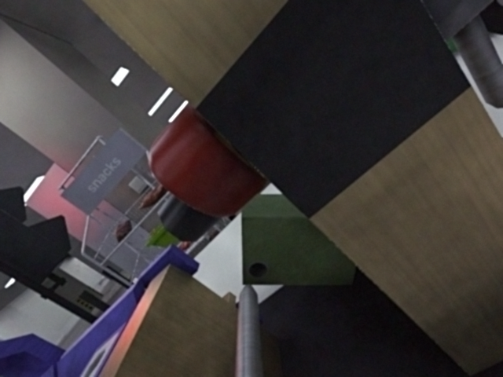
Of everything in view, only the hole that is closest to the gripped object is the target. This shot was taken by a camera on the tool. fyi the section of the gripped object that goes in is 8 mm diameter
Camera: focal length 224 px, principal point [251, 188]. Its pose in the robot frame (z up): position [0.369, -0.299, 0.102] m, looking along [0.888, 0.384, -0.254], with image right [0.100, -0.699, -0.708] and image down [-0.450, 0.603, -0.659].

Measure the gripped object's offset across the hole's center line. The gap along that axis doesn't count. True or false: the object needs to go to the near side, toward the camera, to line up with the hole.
False
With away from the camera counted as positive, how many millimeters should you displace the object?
6.9 mm
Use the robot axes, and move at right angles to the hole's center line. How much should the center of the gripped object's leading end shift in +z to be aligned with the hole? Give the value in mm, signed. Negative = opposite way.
-8.5
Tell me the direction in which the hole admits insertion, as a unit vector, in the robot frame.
[0.99, 0.15, 0.00]
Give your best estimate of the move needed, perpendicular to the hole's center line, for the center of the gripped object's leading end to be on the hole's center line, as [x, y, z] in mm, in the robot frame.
[-0.2, 1.2, -8.5]
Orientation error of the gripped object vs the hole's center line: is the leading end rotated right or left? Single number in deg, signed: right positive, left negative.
-1
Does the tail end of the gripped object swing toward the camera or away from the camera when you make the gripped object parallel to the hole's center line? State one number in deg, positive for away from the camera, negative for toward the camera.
9
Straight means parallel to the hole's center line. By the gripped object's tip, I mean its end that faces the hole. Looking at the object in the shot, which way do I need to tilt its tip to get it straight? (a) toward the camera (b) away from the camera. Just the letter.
a
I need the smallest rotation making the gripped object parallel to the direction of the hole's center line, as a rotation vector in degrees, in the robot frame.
[1, -6, -7]
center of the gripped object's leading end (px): [248, 289]
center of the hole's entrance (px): [258, 270]
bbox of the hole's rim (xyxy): [249, 262, 267, 277]
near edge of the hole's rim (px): [258, 262]
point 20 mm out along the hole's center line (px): [259, 300]
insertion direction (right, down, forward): [-0.01, -0.35, 0.94]
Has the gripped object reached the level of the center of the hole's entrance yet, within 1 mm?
no
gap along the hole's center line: 20.2 mm
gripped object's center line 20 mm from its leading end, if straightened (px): [248, 331]
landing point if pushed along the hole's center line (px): [248, 259]
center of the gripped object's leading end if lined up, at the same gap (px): [259, 300]
